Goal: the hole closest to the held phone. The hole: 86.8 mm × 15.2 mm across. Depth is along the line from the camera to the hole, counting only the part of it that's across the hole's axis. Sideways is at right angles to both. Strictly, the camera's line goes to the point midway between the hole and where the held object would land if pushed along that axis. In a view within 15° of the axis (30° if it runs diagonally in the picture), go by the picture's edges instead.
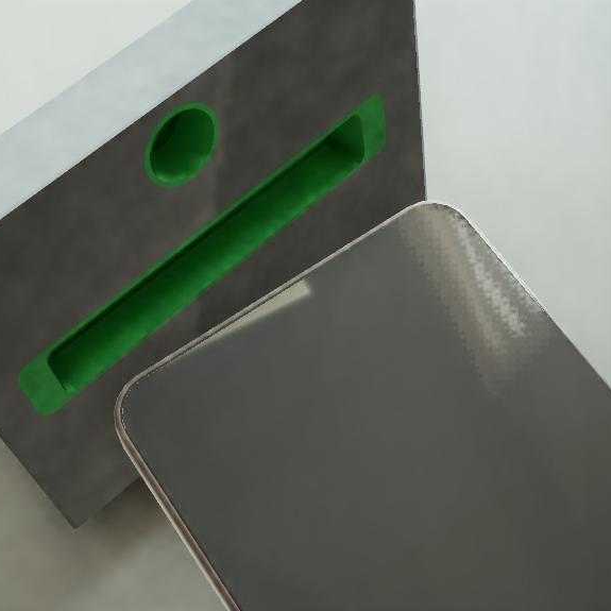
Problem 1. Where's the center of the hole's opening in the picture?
(217, 250)

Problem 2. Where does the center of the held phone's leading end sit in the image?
(275, 295)

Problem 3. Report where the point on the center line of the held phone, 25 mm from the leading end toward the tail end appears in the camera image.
(348, 395)

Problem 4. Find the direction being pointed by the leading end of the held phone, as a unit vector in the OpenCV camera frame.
[-0.55, -0.78, 0.30]

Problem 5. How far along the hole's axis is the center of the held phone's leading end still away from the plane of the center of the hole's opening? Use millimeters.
18 mm

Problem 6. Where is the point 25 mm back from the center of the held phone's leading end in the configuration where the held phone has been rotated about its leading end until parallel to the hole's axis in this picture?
(362, 366)

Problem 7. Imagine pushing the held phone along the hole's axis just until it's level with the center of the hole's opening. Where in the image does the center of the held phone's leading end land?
(218, 250)

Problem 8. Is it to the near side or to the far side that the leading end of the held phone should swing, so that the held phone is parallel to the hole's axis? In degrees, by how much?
16.4° to the far side

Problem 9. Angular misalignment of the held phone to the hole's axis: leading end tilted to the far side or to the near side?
near side

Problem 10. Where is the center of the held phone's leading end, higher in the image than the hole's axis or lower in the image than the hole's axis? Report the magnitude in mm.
0 mm

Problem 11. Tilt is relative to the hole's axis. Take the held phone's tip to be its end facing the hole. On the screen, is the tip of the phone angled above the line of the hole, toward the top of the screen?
Yes

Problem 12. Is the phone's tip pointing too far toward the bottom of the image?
No

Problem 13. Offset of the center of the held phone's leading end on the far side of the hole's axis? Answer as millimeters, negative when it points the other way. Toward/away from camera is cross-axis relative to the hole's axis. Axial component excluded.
0

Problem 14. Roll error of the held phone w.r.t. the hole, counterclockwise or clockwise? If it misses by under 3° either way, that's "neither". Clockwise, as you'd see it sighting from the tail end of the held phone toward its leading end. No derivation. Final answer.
neither

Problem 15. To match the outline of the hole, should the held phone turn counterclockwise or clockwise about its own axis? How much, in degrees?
1.0° counterclockwise

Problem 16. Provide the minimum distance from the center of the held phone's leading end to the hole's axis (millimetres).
0
